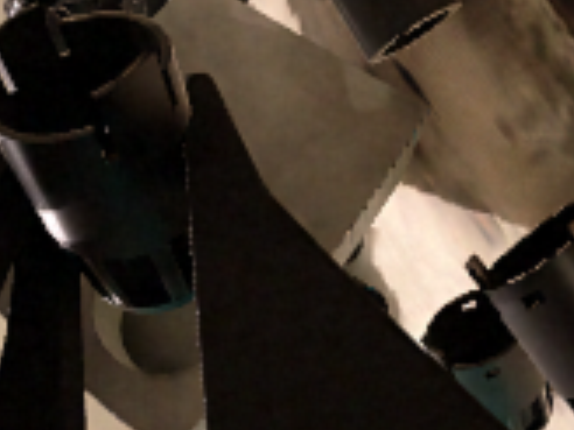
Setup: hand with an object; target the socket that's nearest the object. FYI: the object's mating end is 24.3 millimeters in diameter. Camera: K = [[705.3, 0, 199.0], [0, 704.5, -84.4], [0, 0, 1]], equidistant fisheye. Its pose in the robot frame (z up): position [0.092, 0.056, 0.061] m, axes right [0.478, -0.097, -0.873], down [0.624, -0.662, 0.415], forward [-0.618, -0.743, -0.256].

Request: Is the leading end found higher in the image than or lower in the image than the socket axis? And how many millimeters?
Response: Higher, 4 mm
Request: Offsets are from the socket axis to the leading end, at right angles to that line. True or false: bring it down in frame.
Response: True
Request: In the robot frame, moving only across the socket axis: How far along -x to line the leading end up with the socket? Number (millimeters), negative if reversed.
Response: -2
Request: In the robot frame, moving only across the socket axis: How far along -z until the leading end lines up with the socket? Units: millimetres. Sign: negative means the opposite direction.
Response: -5
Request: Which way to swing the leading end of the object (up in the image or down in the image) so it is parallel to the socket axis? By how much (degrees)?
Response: Up, 21°
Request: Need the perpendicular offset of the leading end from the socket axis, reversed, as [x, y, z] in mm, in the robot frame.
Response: [1.9, 0.0, 4.7]
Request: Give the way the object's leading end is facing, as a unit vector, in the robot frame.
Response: [0.39, -0.92, 0.05]
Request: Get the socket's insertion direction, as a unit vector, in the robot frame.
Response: [0.00, -1.00, 0.00]
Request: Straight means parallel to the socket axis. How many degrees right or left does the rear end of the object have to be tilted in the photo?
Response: 8° right.
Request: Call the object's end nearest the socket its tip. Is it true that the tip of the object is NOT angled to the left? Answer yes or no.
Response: yes
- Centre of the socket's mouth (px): [160, 309]
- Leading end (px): [157, 257]
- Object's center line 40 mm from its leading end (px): [68, 60]
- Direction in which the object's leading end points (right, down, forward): [0.23, 0.87, 0.43]
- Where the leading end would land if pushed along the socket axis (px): [178, 289]
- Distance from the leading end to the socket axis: 5 mm
